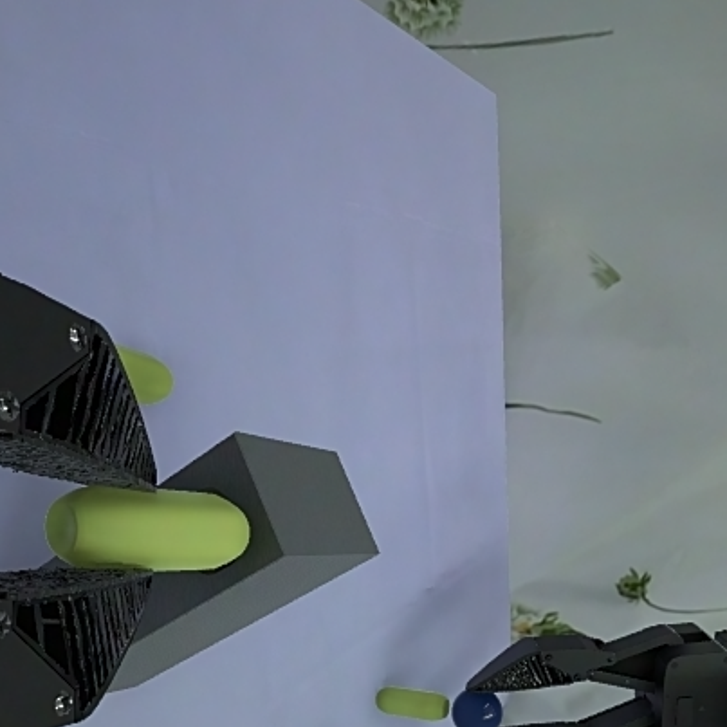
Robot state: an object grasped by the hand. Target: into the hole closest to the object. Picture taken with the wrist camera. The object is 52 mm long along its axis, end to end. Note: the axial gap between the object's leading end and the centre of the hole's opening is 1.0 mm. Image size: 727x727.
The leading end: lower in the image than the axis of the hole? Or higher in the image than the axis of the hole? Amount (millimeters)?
0.1 mm lower
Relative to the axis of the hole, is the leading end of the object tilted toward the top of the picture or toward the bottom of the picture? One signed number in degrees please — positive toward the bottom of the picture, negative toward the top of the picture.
0
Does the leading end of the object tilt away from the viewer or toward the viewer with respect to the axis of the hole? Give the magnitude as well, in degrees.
7 degrees toward
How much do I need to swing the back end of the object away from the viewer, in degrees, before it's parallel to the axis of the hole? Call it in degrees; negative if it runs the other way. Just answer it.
-7
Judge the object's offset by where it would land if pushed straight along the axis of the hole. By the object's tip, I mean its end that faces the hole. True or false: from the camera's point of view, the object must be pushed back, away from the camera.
True
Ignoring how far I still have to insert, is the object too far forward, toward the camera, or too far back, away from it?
It's too far forward.
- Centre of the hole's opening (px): [208, 531]
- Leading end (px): [233, 532]
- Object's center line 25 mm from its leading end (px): [160, 530]
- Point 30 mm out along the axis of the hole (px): [128, 529]
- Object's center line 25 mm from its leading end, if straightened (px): [169, 530]
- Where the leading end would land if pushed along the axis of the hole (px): [236, 532]
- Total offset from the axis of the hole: 9.9 mm
